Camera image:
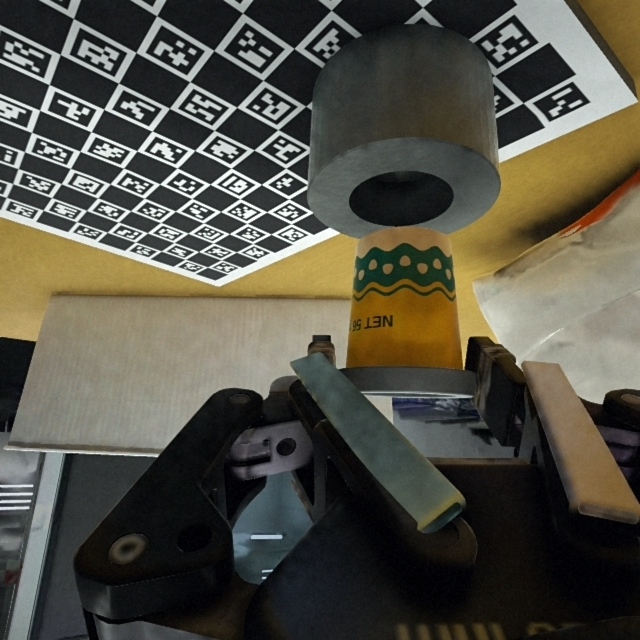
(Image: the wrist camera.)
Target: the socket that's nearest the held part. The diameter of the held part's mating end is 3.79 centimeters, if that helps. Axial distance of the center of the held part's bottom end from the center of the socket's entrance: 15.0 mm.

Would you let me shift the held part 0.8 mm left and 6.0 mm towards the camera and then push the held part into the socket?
Not yet. Swing the held part's tail end 4.7° towards the camera, pivoting on its leading end. Then make that move, and guide it straight in.
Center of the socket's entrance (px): (400, 201)
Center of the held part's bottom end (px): (402, 244)
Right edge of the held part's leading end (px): (451, 243)
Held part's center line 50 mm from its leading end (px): (403, 376)
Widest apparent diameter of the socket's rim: 105 px
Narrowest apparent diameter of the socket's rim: 55 px
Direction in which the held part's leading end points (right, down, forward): [0.03, -0.98, 0.20]
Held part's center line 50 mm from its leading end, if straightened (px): (404, 375)
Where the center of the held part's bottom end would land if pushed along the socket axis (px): (402, 209)
